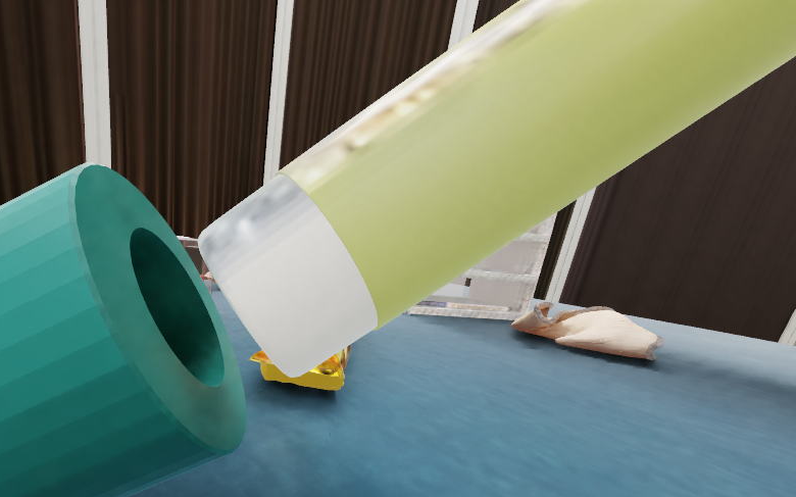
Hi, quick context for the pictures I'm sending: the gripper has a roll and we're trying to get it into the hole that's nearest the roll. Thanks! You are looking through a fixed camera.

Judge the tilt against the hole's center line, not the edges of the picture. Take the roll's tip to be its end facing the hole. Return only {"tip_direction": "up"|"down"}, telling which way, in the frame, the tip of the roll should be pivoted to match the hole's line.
{"tip_direction": "up"}

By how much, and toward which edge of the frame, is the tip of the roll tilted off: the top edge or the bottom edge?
9° toward the bottom edge

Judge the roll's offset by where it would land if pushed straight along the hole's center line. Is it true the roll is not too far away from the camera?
Yes

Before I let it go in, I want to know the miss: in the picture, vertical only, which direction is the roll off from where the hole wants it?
Down

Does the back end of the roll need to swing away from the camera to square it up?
No

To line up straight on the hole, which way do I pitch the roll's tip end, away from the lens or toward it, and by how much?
Away from the lens, 2°
